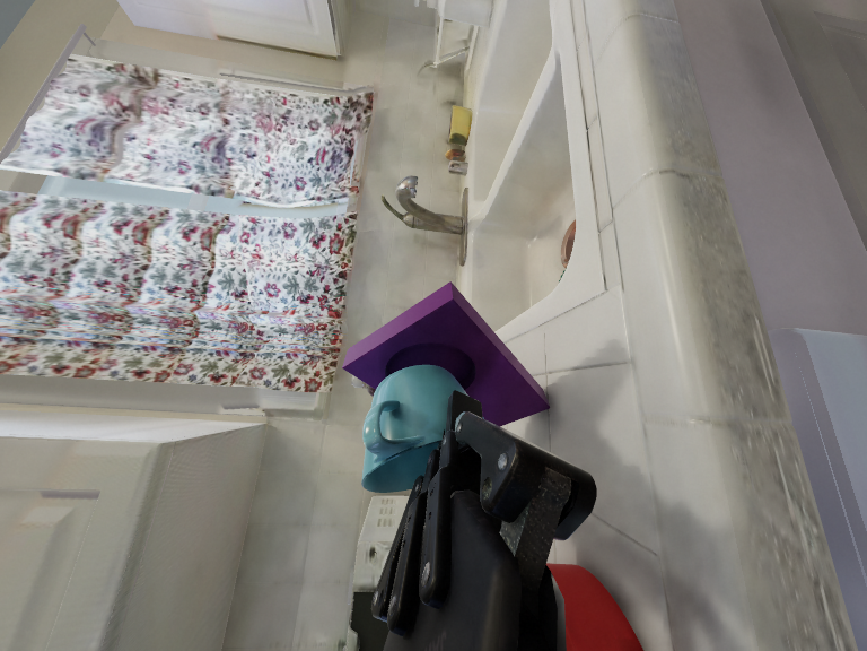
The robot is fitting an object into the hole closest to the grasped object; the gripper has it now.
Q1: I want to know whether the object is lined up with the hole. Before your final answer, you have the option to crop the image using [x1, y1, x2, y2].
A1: [290, 240, 540, 490]
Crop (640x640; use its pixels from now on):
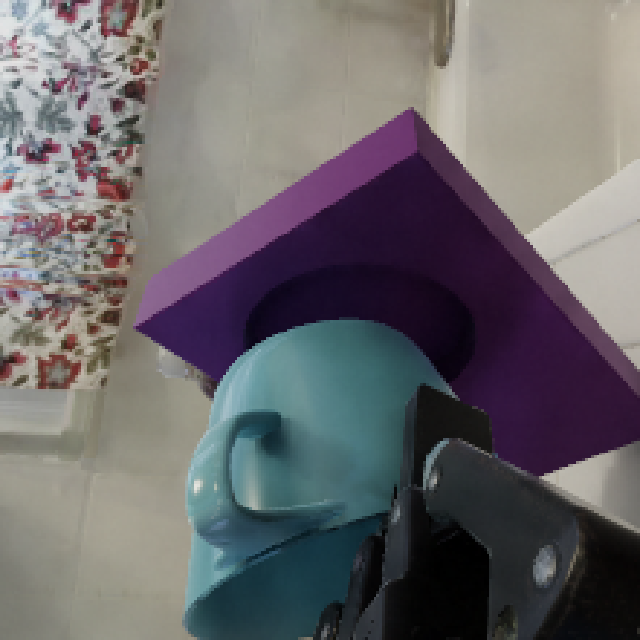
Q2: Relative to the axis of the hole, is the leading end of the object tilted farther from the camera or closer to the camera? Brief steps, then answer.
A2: If it were straight, the object would be seen about 54° from end-on
It's seen about 61° from end-on
Its back end leans 61 - 54 = 7° farther from the camera, so its leading end points closer to the camera
Final answer: closer
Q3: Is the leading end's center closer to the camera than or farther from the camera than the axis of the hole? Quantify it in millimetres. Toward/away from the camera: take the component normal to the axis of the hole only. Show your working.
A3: Leading end at (317, 373), hole at (360, 344)
Gap along the axis ≈ 11.5 mm
Pushed straight in, it lands at (319, 346)
Its miss has a component of 1.8 px farther from the camera
Scale that way ≈ 1.82 px/mm
Offset = 1.8 / 1.82 = 1.0 mm
Final answer: farther, 1.0 mm
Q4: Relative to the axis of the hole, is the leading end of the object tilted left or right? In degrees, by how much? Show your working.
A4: Leading end at (317, 373)
50 mm back along its center line: (354, 524)
If it were straight, that would be at (311, 521)
The difference has a component of 43.2 px right
At about 3.55 px/mm, that's 43.2 / 3.55 = 12.2 mm
Its back end leans asin(12.2 / 50) = 14° that way, so its leading end points left
Final answer: left, 14°
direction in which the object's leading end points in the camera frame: [-0.26, -0.72, 0.65]
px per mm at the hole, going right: 2.9
